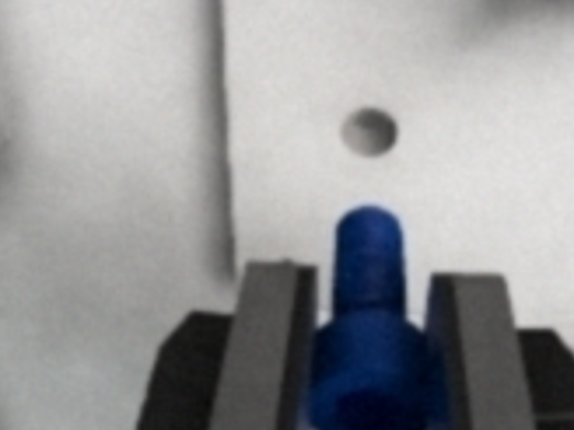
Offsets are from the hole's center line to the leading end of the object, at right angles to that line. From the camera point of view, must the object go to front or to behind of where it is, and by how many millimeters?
To behind, 5 mm
